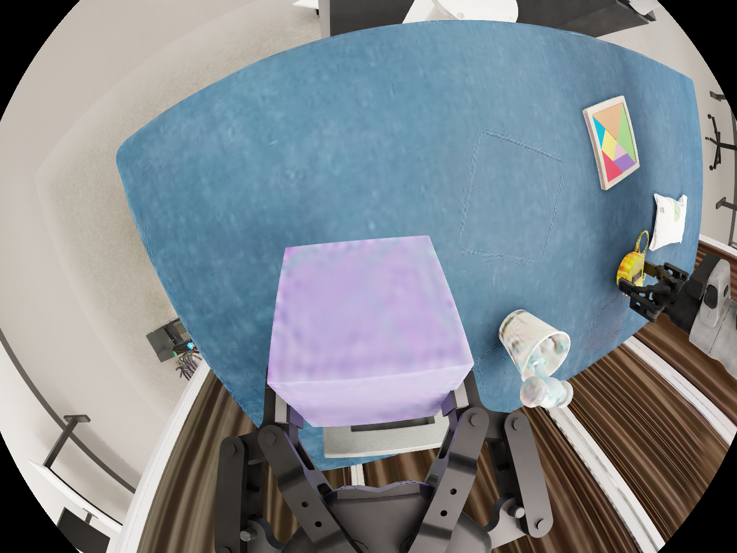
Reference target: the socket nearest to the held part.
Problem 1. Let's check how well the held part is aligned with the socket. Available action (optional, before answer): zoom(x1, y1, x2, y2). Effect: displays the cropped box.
zoom(220, 240, 490, 510)
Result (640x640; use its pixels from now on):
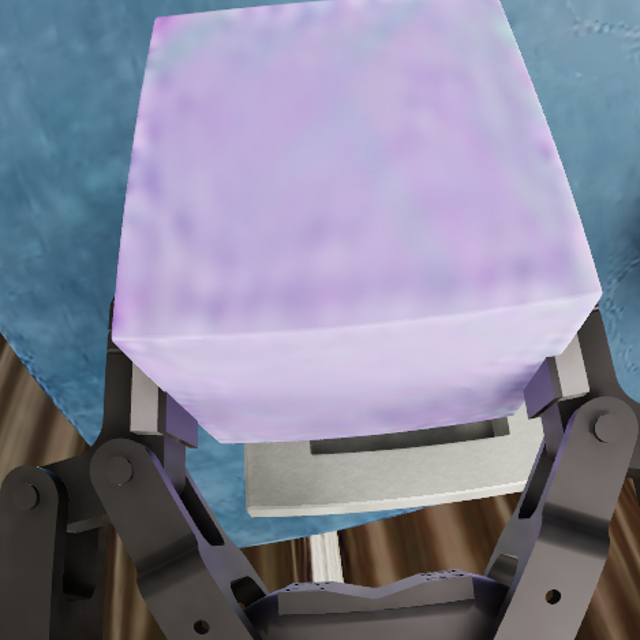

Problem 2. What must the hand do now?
Swing the held part's tail end 6.9° right and 2.9° away from the camera, pivoting on its leading end. Move the held part 0.019 m right and 0.021 m away from the camera. Then slide it straight in.
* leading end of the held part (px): x=355, y=307
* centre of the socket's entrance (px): x=402, y=357
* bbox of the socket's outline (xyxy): [300, 269, 510, 455]
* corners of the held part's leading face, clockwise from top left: x=223, y=206, x=467, y=183, x=515, y=416, x=219, y=444
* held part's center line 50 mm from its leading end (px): x=344, y=206
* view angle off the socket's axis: 20.8°
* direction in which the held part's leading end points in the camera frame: [0.05, 0.67, 0.74]
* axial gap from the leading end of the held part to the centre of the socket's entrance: 0.079 m
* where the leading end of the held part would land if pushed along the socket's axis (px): x=336, y=390
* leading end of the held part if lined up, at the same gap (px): x=445, y=263
